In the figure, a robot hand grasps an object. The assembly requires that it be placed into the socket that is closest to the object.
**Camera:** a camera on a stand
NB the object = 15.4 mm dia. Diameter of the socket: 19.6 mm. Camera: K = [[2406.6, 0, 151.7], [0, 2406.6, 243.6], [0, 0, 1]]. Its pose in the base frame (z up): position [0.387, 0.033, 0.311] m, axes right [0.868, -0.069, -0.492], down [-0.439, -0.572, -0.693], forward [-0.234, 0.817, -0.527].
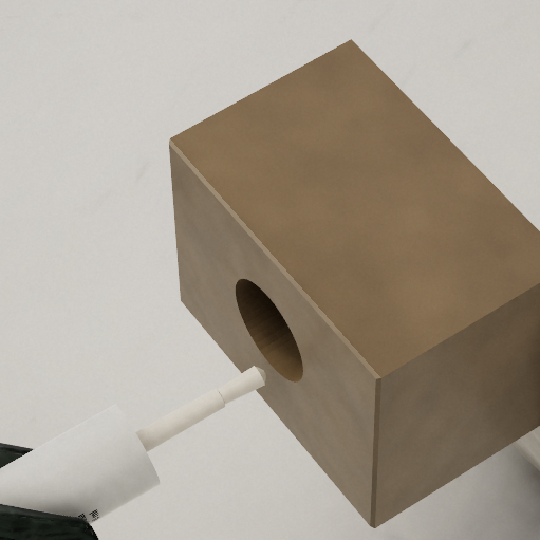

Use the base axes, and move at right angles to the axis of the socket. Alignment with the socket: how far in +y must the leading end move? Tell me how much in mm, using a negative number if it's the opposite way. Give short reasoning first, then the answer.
Move down in the image ≈ -5.7 mm, along [0.08, -0.58, -0.81]
Move away from the camera ≈ -6.7 mm, along [-0.51, 0.68, -0.53]
y: -5.7 × -0.58 + -6.7 × 0.68 = -1.2 mm
Answer: -1.2
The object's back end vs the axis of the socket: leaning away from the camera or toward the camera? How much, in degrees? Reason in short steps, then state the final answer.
If it were straight, the object would be seen about 72° from end-on
It's seen about 81° from end-on
Its back end leans 81 - 72 = 9° away from the camera, so its leading end points toward the camera
Answer: Away, 9°
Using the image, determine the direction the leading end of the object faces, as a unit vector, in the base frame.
[0.93, 0.33, -0.17]
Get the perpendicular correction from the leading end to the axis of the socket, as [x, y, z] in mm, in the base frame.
[3.0, -1.3, 8.2]
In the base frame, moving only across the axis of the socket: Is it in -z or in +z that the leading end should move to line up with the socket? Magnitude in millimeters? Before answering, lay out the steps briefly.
Move down in the image ≈ -5.7 mm, along [0.08, -0.58, -0.81]
Move away from the camera ≈ -6.7 mm, along [-0.51, 0.68, -0.53]
z: -5.7 × -0.81 + -6.7 × -0.53 = 8.2 mm
Answer: +z, 8.2 mm
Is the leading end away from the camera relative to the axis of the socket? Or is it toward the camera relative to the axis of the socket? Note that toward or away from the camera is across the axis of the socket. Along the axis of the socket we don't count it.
Away
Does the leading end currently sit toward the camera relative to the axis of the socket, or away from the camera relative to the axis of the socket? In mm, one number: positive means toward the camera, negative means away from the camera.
-6.7
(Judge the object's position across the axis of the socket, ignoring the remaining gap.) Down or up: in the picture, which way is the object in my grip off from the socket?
down
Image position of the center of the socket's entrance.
[268, 330]
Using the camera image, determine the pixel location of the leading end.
[264, 372]
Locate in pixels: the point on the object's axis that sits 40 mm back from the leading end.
[58, 489]
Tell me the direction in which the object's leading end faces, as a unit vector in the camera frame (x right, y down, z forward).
[0.87, -0.48, 0.15]
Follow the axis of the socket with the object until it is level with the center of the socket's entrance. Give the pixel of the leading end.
[275, 366]
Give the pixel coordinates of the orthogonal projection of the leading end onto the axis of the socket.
[257, 337]
